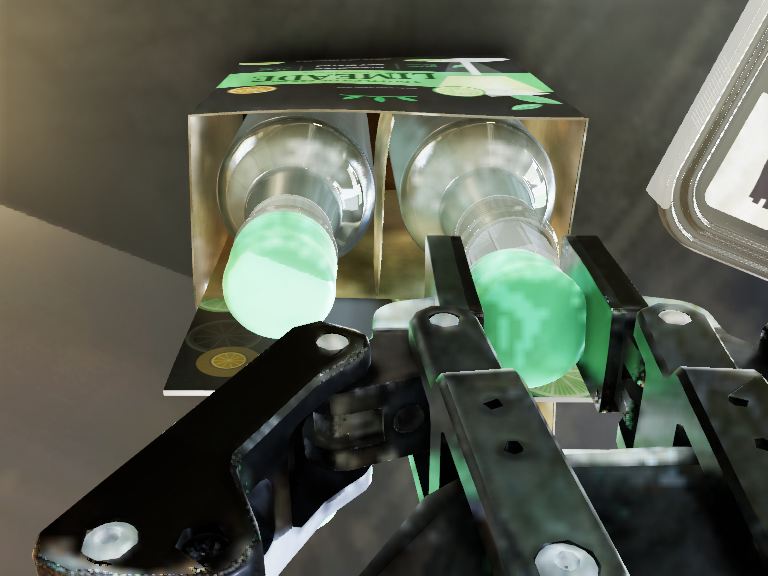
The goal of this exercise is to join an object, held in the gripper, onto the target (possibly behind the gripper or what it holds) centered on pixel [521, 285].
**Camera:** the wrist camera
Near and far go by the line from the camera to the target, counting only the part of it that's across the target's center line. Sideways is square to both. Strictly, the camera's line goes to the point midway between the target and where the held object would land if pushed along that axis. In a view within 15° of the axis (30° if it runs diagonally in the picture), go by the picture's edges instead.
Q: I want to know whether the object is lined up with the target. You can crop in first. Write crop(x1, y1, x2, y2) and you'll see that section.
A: crop(400, 210, 610, 420)
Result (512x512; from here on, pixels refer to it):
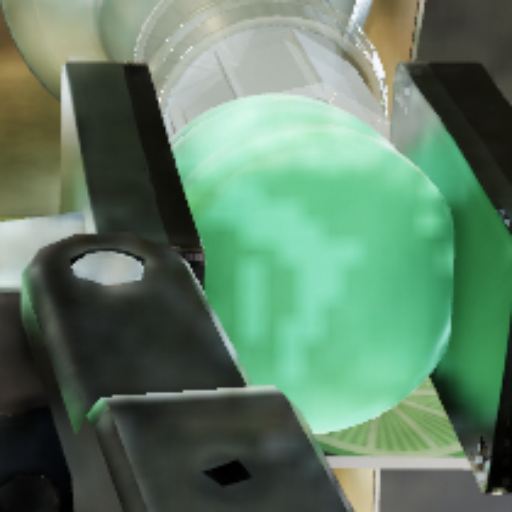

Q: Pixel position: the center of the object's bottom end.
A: (268, 231)

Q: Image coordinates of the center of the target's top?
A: (296, 183)

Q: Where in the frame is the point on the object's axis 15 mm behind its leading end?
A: (304, 278)

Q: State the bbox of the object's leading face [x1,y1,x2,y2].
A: [128, 92, 409, 366]

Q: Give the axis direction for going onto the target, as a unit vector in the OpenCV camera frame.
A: [-0.04, -0.42, 0.91]

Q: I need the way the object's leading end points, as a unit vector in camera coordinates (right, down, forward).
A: [-0.04, -0.23, 0.97]

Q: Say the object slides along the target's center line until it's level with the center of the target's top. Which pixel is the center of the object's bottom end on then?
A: (248, 185)

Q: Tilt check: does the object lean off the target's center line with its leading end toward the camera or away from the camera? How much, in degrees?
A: away, 10°

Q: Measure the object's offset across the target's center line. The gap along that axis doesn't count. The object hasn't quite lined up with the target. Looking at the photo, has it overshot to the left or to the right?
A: It has overshot to the left.

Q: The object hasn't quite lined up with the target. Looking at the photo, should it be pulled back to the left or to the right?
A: It should be pulled back to the right.
